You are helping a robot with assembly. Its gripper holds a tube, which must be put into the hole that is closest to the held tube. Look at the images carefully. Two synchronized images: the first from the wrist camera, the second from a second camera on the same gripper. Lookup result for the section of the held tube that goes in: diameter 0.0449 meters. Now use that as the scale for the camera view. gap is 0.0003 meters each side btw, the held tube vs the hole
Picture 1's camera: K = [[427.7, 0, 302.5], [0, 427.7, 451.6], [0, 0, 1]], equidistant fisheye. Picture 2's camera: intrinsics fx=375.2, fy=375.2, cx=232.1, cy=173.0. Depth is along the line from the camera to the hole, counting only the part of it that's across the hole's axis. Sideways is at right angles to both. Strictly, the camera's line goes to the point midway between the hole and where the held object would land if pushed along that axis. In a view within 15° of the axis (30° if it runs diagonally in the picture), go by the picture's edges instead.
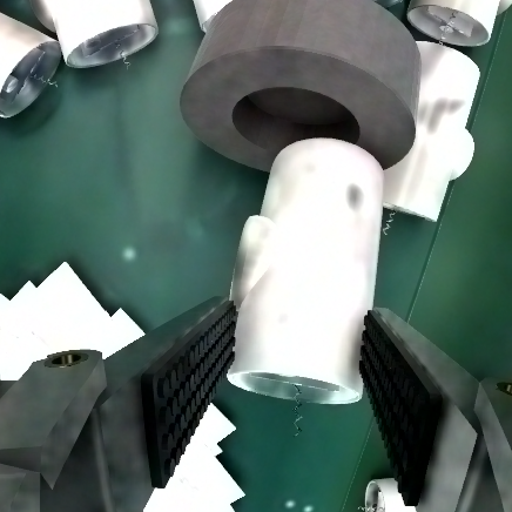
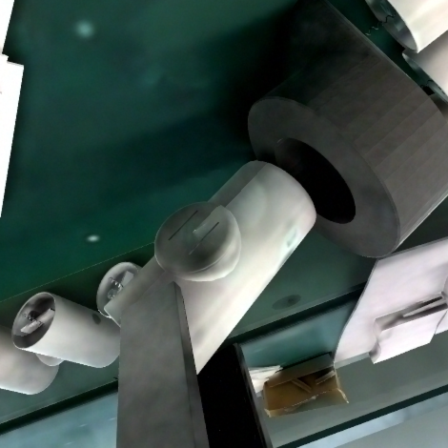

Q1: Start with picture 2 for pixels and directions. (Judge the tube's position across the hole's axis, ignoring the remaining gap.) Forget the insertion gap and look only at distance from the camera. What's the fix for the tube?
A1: Move it toward the camera.
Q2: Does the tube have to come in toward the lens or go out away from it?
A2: in
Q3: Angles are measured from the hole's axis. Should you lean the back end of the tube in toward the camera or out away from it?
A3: away
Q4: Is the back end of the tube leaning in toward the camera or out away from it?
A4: toward
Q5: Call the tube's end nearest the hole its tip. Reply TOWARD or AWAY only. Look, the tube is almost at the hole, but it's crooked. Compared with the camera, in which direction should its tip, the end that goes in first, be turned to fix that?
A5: TOWARD
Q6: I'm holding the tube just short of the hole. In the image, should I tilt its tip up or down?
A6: Down
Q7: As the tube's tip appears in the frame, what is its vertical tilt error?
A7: Tip tilted up
